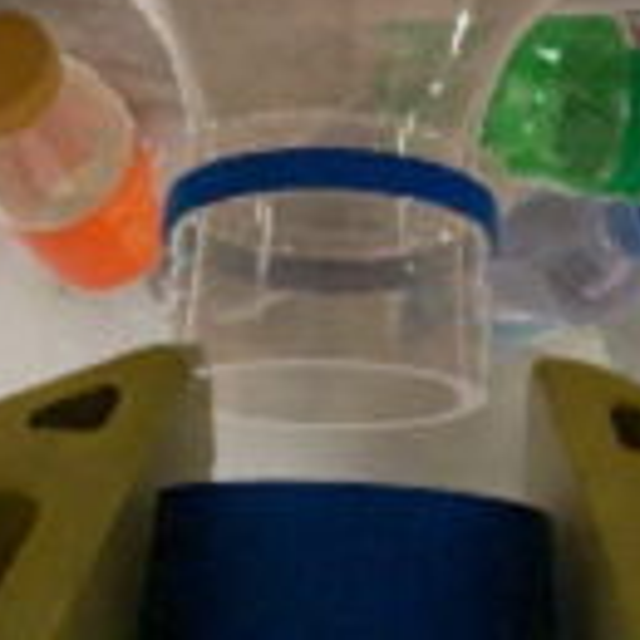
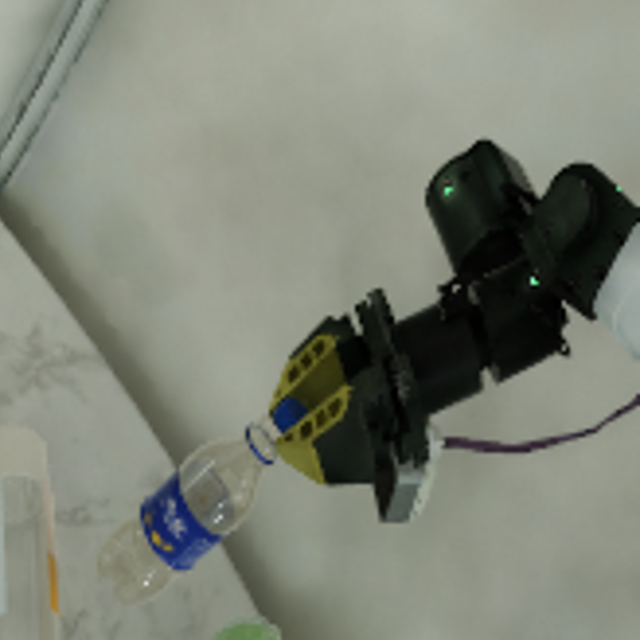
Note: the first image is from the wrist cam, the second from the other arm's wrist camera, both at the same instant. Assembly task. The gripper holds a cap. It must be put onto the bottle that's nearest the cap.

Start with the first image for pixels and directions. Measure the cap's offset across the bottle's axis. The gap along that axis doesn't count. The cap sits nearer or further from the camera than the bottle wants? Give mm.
Nearer, 5.0 mm.

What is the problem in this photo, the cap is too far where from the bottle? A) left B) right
B

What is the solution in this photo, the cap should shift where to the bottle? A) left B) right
A

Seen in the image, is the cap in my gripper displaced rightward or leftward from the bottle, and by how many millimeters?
Rightward, 1.9 mm
